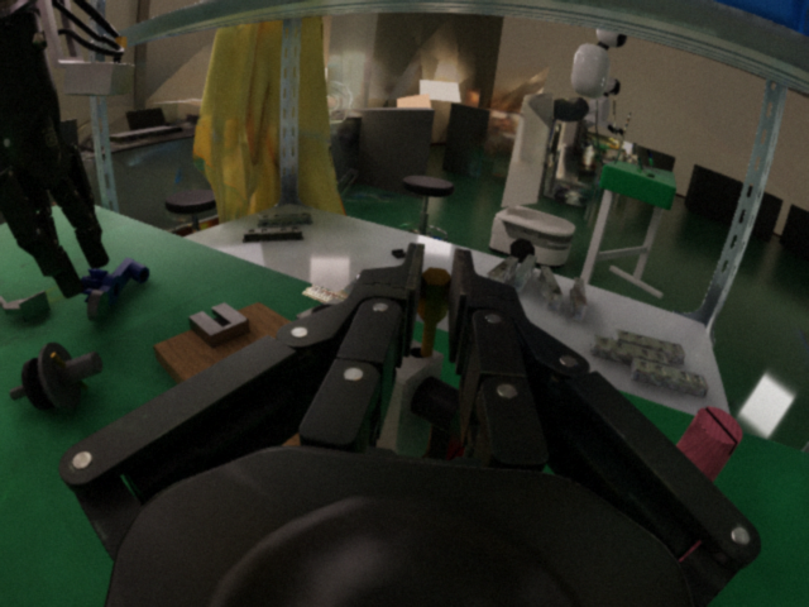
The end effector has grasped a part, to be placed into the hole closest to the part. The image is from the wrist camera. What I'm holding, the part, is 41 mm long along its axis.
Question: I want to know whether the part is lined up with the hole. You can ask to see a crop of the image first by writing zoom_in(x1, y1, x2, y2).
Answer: zoom_in(360, 280, 490, 410)
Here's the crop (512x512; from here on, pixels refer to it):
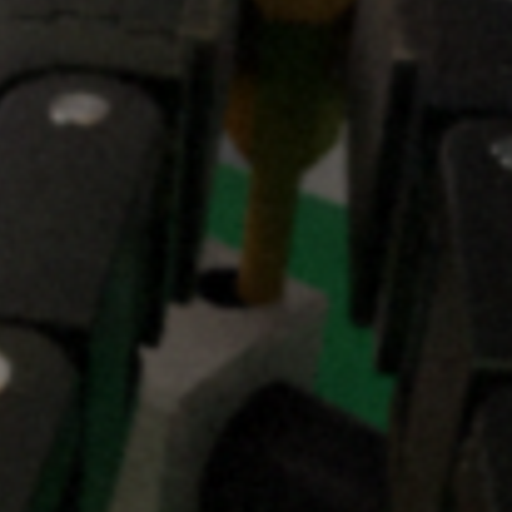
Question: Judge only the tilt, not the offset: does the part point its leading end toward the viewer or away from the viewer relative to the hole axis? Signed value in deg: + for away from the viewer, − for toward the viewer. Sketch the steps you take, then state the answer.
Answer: If it were straight, the part would be seen about 56° from end-on
It's seen about 42° from end-on
Its tail end leans 56 - 42 = 14° toward the viewer, so its leading end points away from the viewer
Answer: 14
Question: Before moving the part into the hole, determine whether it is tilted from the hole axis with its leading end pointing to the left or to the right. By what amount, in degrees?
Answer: 1 degree right
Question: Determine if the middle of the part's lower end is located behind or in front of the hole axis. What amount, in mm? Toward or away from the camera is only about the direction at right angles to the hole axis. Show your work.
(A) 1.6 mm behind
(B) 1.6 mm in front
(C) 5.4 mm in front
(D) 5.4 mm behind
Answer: Leading end at (259, 294), hole at (229, 288)
Gap along the axis ≈ 0.9 mm
Pushed straight in, it lands at (258, 301)
Its miss has a component of 8.7 px toward the viewer
Scale that way ≈ 5.32 px/mm
Offset = 8.7 / 5.32 = 1.6 mm
Answer: B
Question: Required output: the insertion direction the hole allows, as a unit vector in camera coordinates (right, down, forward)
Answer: [-0.10, 0.88, 0.47]
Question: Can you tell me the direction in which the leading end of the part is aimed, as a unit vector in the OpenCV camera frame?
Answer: [-0.05, 0.75, 0.66]
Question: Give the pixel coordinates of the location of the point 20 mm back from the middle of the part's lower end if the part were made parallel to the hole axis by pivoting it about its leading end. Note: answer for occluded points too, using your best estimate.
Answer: (284, 129)
